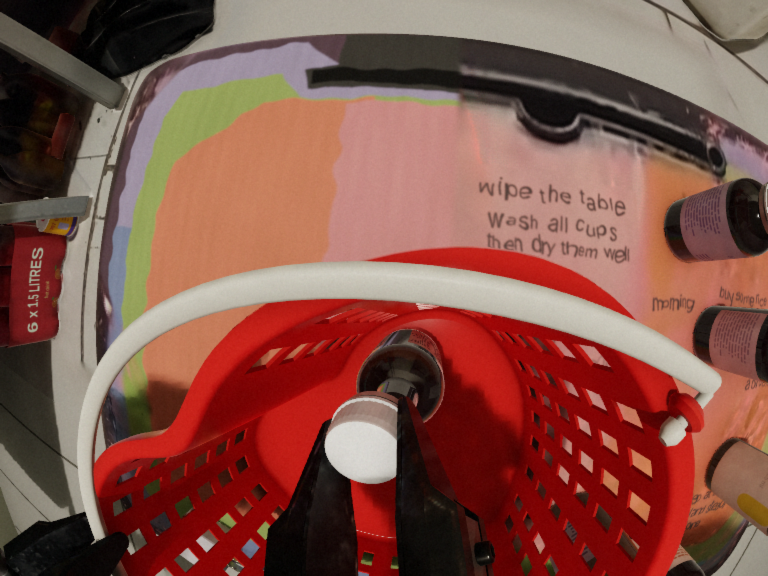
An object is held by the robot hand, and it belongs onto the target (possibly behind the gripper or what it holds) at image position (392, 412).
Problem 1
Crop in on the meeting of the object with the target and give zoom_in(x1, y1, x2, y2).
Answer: zoom_in(320, 340, 460, 480)
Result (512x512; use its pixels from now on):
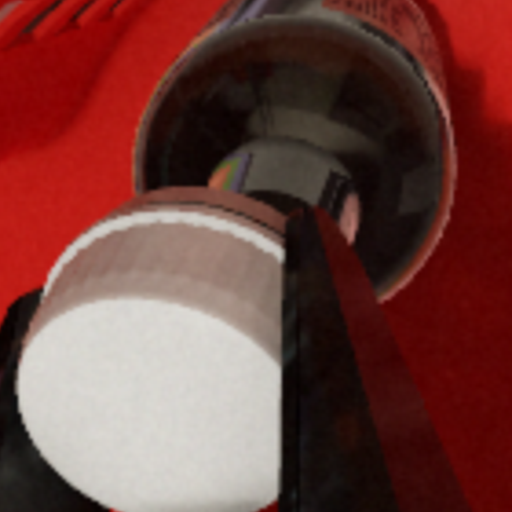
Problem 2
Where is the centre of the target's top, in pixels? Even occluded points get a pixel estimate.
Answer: (265, 266)
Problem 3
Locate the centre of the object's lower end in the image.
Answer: (208, 302)
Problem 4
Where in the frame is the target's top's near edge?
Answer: (289, 193)
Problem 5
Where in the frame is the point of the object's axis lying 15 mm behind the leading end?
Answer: (158, 419)
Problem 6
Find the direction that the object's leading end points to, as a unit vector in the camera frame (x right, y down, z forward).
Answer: [0.20, -0.19, 0.96]
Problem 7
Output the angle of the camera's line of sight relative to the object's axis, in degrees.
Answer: 36°
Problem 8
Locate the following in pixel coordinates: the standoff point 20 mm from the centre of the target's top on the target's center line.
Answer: (236, 362)
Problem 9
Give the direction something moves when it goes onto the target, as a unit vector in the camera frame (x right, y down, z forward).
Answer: [0.13, -0.01, 0.99]
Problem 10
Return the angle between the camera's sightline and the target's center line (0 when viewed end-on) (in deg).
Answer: 22°
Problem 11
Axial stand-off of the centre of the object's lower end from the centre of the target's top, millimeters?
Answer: 14 mm
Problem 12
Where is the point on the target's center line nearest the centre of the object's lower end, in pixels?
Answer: (246, 329)
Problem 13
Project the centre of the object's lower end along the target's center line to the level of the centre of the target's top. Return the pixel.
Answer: (231, 242)
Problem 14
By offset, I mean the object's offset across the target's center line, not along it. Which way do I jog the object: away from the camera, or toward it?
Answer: away
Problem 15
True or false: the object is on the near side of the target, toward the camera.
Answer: True
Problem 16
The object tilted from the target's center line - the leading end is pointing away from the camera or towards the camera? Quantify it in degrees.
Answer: Towards, 12°
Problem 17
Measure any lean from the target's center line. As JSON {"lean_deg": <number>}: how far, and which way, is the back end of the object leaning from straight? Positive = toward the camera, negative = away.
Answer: {"lean_deg": -12}
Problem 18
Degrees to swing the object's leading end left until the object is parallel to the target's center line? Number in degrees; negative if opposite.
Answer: +1
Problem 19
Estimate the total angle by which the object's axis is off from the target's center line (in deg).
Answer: 12°
